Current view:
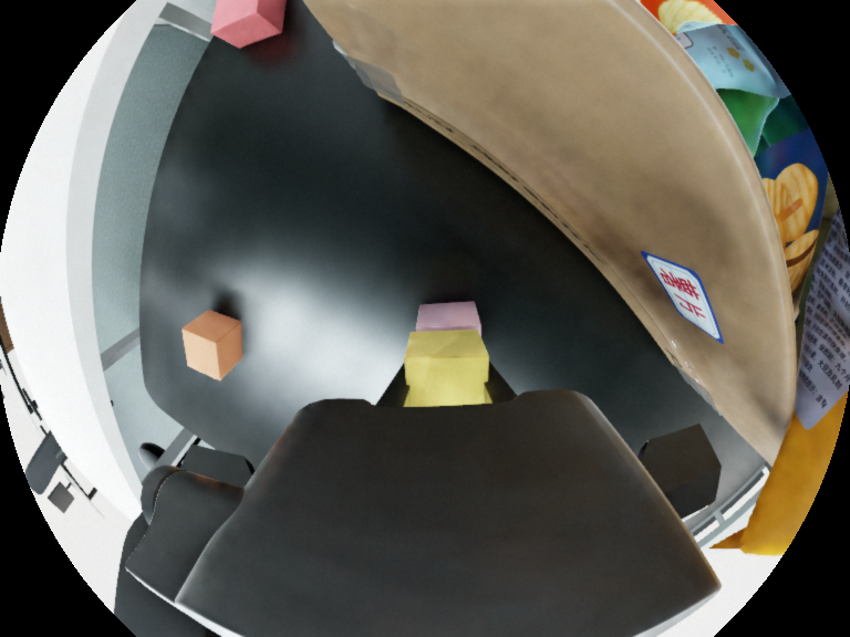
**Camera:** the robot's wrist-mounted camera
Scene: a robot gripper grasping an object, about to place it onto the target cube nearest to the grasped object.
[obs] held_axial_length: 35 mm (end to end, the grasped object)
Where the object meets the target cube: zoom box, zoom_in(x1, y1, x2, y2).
zoom_in(350, 280, 510, 440)
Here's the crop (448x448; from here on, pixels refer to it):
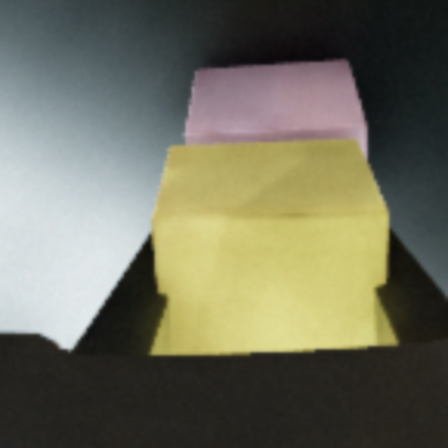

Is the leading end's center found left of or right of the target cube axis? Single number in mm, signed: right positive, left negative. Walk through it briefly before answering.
Leading end at [266, 226], target cube at [280, 209]
Gap along the axis ≈ 5.1 mm
Pushed straight on, it lands at [266, 212]
Its miss has a component of 14.6 px left
Scale that way ≈ 5.08 px/mm
Offset = 14.6 / 5.08 = 2.9 mm
=> -2.9

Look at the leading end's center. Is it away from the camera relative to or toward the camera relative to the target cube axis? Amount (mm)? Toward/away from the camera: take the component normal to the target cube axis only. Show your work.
Leading end at [266, 226], target cube at [280, 209]
Gap along the axis ≈ 5.1 mm
Pushed straight on, it lands at [266, 212]
Its miss has a component of 1.8 px away from the camera
Scale that way ≈ 4.32 px/mm
Offset = 1.8 / 4.32 = 0.4 mm
=> away, 0.4 mm

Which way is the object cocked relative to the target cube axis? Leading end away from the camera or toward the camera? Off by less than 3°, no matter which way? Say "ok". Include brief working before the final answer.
If it were straight, the object would be seen about 32° from end-on
It's seen about 24° from end-on
Its rear end leans 32 - 24 = 8° toward the camera, so its leading end points away from the camera
=> away

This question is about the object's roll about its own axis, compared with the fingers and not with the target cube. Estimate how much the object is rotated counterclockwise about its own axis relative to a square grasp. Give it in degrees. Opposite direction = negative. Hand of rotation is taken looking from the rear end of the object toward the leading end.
0

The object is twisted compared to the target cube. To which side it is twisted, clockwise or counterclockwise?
Clockwise

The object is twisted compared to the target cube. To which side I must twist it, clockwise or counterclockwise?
Counterclockwise

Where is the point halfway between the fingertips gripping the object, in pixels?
[259, 230]

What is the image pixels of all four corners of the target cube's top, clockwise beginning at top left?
[183, 135], [368, 123], [368, 276], [201, 286]

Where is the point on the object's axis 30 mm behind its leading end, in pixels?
[271, 302]

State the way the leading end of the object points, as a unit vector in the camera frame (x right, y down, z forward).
[0.04, -0.27, 0.96]

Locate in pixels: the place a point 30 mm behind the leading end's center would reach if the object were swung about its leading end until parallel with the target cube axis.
[269, 325]

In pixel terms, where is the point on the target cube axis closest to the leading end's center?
[281, 223]

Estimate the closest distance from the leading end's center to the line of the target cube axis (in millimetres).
2.9 mm
